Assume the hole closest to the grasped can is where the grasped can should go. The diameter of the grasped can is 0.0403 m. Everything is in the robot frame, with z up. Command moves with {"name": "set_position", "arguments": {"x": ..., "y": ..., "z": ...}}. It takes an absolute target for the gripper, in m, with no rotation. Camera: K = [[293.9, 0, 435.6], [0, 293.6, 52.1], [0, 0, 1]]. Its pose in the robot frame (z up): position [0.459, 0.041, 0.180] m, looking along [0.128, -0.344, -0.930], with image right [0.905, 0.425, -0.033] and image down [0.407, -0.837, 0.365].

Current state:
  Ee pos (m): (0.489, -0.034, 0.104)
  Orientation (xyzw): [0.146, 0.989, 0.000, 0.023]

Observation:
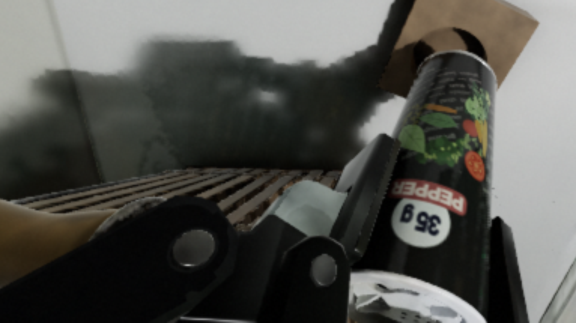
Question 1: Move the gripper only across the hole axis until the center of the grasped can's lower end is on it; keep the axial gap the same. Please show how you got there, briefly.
Now at (0.489, -0.034, 0.104)
Move by (-0.003, -0.002, 0.000)
x: 0.489 - 0.003 = 0.486
y: -0.034 - 0.002 = -0.036
z: 0.104 + 0.000 = 0.104
Final answer: {"name": "set_position", "arguments": {"x": 0.486, "y": -0.036, "z": 0.104}}
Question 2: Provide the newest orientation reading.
[0.146, 0.989, 0.000, 0.023]
